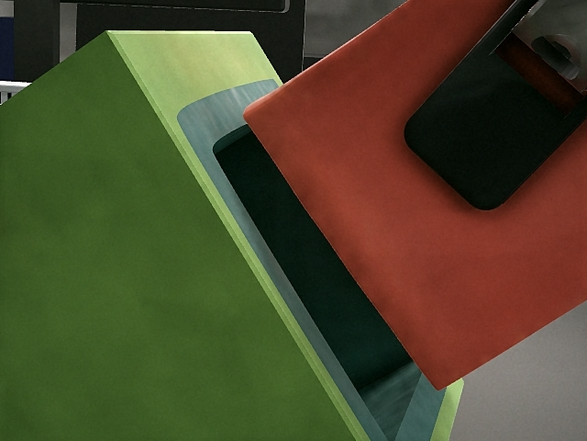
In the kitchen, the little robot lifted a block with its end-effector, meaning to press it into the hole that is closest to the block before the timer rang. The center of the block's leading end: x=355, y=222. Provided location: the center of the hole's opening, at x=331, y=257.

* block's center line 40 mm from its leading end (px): x=518, y=110
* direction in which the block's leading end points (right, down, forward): [-0.79, 0.56, 0.24]
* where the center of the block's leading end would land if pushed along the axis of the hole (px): x=324, y=241
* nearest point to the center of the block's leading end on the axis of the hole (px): x=362, y=238
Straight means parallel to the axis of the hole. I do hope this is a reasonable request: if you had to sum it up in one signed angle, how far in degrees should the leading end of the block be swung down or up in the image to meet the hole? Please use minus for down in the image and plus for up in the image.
+4°
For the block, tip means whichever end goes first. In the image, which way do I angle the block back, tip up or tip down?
Tip up
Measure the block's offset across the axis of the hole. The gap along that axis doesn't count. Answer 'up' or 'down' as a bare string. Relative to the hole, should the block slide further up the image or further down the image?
down
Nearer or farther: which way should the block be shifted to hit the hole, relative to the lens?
Nearer
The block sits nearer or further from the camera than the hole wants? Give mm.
Further, 1.8 mm.
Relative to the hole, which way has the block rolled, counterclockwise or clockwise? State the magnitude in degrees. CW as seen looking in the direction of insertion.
counterclockwise, 1°
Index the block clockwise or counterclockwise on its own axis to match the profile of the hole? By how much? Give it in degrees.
clockwise, 1°
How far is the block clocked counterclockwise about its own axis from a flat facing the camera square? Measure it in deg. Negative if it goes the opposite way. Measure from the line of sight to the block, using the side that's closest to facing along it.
+3
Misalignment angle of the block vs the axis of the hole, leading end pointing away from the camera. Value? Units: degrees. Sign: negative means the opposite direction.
-2
